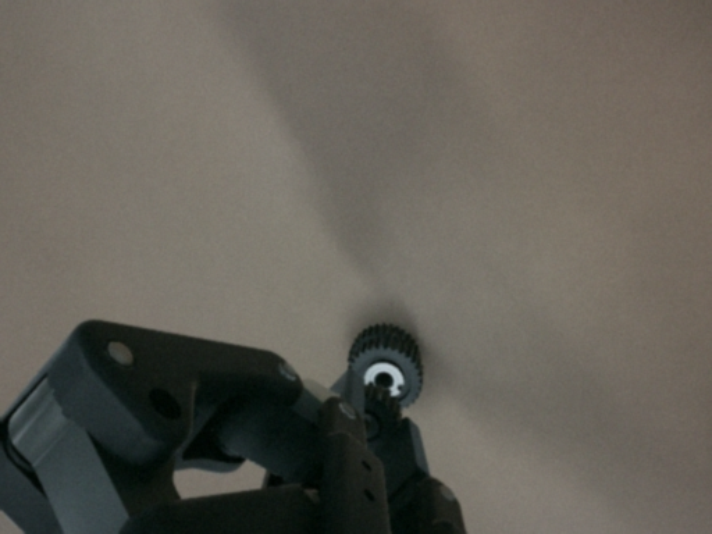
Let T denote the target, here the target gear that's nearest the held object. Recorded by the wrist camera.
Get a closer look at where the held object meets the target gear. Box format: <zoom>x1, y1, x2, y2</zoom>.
<zoom>290, 230, 520, 460</zoom>
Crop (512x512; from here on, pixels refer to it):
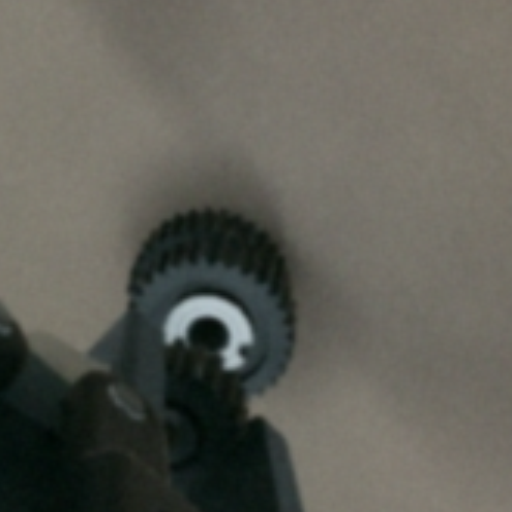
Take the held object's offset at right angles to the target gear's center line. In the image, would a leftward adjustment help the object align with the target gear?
No
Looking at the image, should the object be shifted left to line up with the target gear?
No
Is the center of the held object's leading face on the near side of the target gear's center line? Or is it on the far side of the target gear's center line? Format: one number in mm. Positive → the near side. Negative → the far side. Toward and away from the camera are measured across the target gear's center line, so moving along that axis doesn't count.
11
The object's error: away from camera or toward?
Toward the camera.
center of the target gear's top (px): [208, 335]
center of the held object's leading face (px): [176, 399]
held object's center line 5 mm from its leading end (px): [170, 418]
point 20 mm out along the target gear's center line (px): [194, 392]
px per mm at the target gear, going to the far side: 4.6
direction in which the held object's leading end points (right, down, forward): [0.18, -0.28, 0.94]
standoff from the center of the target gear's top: 40 mm
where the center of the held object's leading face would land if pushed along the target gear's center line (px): [207, 283]
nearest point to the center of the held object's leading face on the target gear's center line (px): [177, 461]
